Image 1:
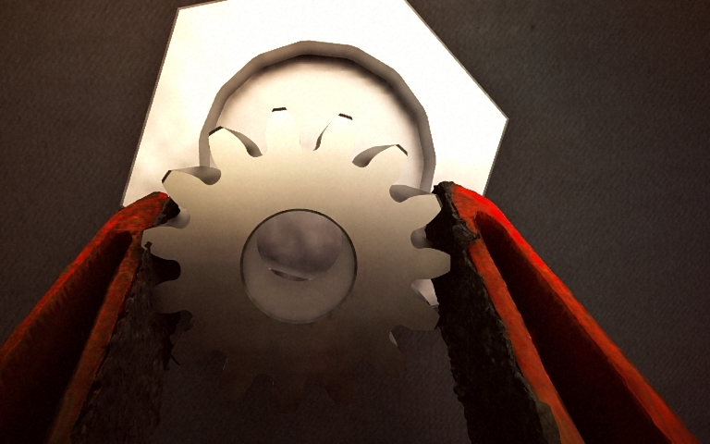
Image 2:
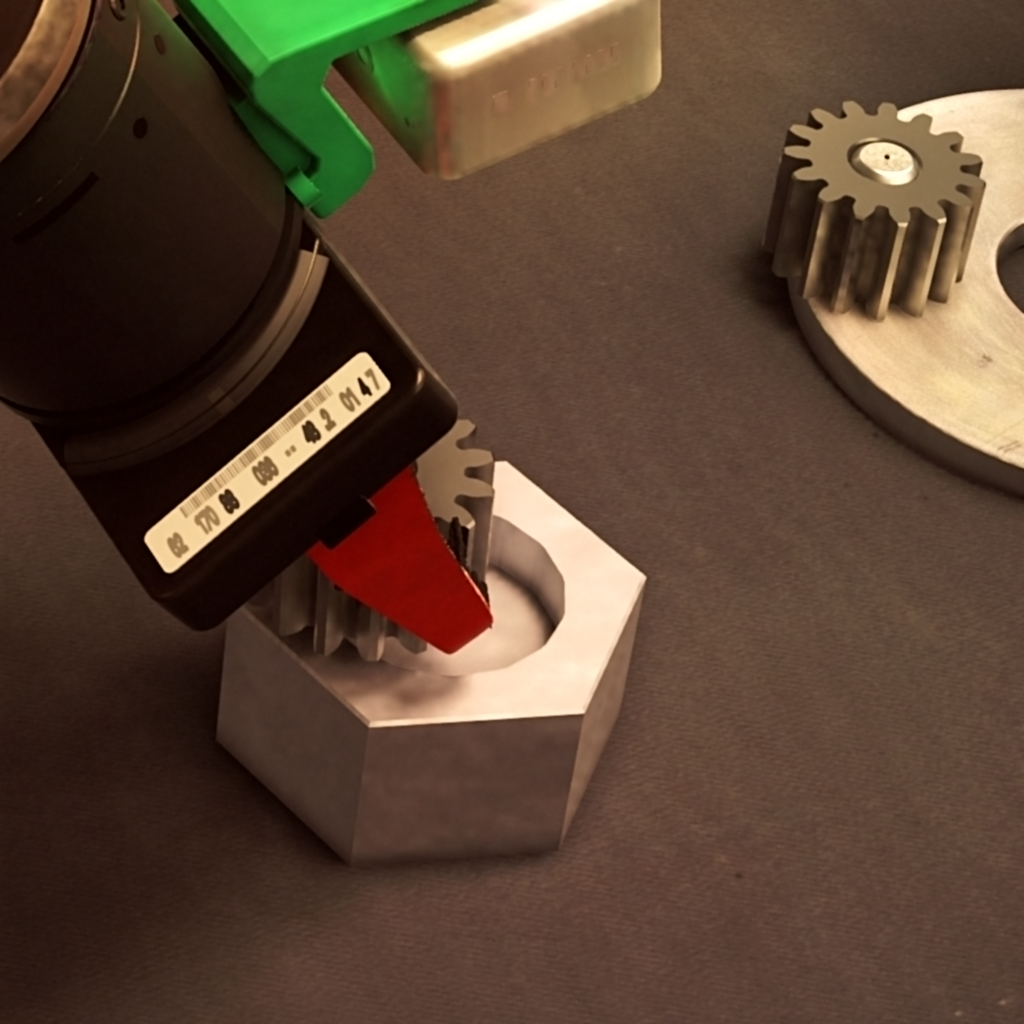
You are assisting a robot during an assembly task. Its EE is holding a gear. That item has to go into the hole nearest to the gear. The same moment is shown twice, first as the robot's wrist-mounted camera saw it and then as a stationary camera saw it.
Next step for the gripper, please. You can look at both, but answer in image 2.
Swing the gear's top 2 degrees right and 2 degrees away from the camera, pivoting on its leading end. Move the gear 13.7 mm right and 4.7 mm away from the camera. Then guide it straight in.
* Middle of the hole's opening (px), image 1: (318,161)
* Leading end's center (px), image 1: (299,239)
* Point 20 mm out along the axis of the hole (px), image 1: (321,156)
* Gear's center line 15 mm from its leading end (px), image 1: (299,253)
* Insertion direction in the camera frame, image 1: [-0.08, -0.07, 0.99]
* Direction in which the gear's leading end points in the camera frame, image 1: [-0.09, -0.12, 0.99]
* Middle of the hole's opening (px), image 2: (440,586)
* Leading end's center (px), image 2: (362,573)
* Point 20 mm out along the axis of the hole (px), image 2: (453,500)
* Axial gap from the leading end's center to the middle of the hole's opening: 4.9 mm
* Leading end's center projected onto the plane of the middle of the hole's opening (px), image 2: (360,593)
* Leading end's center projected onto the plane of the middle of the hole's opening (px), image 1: (300,236)
